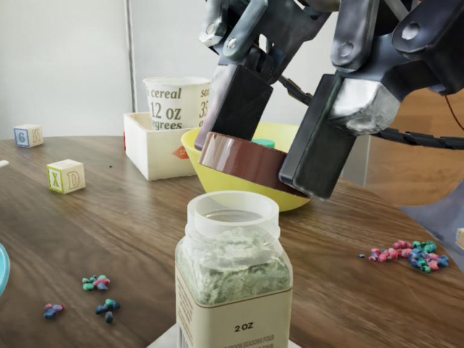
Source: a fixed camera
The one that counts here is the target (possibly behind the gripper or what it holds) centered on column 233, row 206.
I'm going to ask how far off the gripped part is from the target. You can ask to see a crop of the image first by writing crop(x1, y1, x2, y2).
crop(110, 60, 380, 330)
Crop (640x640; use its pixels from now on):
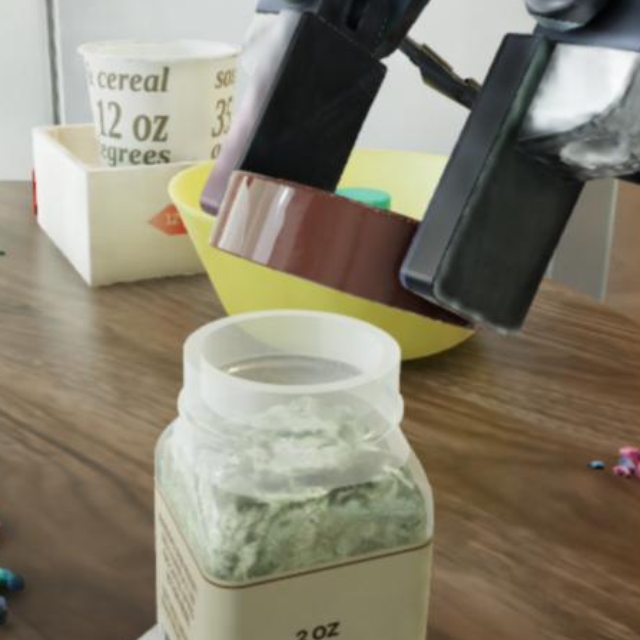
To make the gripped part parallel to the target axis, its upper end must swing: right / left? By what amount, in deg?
16° left
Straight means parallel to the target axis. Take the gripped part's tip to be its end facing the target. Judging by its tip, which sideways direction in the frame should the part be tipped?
Right
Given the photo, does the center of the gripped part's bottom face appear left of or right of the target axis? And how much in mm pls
8 mm right
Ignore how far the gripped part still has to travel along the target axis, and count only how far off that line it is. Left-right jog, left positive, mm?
8 mm
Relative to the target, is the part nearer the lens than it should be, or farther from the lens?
Nearer
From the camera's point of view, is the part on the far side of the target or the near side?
The near side
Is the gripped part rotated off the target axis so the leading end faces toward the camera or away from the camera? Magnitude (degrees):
17° toward
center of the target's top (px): (291, 347)
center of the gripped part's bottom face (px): (343, 287)
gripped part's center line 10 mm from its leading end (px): (363, 226)
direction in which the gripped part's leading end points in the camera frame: [-0.31, 0.95, 0.03]
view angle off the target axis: 68°
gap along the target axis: 16 mm
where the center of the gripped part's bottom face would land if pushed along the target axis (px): (339, 378)
